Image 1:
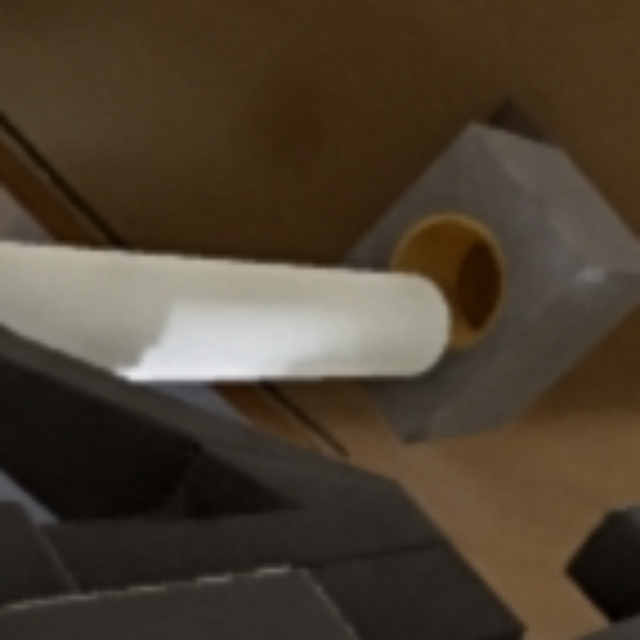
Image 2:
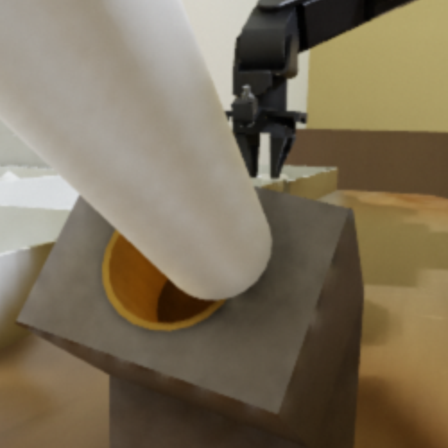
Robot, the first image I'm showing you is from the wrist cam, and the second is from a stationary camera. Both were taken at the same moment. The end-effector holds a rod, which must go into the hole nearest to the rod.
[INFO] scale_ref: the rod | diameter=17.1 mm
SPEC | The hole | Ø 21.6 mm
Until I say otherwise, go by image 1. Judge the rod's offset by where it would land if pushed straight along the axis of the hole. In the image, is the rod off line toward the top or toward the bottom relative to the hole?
Toward the bottom

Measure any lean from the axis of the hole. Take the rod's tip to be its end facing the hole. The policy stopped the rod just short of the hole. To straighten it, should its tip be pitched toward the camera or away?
Its tip should be pitched away from the camera.

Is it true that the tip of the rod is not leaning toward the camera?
No

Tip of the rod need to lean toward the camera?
No

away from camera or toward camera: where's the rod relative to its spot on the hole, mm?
away from camera, 4.3 mm

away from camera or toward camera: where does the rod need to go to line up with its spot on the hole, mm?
toward camera, 4.3 mm
